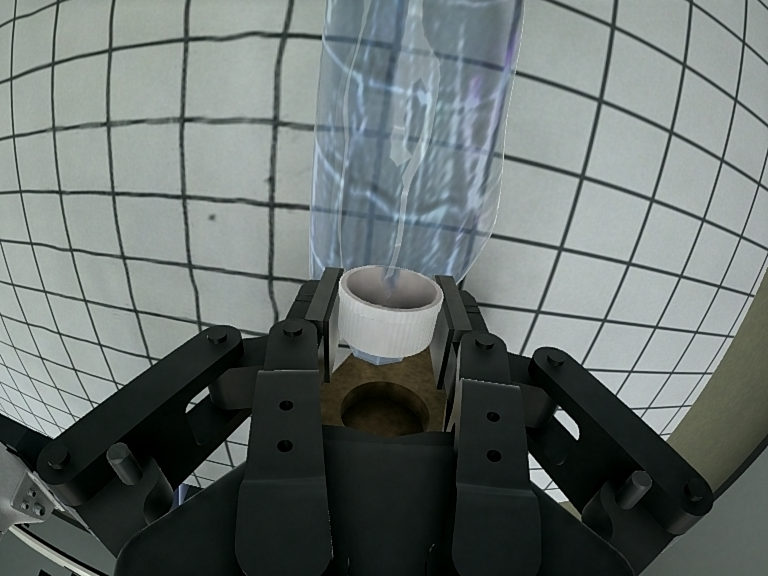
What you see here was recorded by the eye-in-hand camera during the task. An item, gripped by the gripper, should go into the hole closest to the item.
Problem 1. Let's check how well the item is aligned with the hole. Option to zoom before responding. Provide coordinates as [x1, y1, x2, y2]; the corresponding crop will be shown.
[240, 230, 480, 470]
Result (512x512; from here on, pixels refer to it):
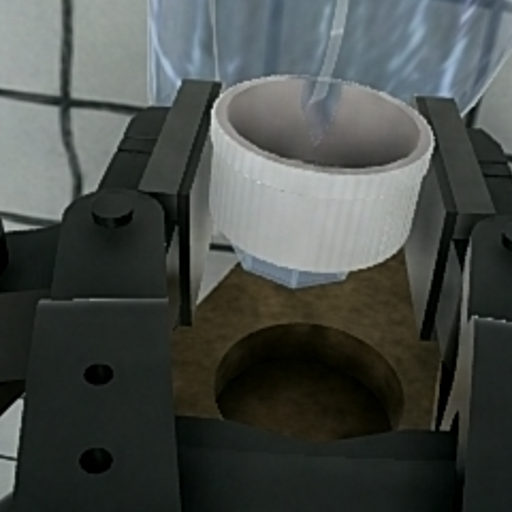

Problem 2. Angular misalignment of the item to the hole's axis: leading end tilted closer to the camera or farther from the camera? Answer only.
Closer

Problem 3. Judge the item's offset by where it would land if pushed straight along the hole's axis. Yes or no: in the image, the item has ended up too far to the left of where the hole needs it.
Yes

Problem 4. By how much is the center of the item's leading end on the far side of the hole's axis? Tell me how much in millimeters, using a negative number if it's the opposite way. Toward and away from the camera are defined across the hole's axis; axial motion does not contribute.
9.5
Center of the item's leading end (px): (309, 215)
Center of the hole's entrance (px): (310, 389)
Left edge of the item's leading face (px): (210, 197)
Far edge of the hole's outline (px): (321, 324)
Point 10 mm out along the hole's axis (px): (318, 348)
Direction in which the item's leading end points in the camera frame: [-0.13, 0.89, 0.43]
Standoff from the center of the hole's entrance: 28.5 mm
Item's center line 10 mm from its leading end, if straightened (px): (318, 161)
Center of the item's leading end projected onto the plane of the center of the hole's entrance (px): (287, 344)
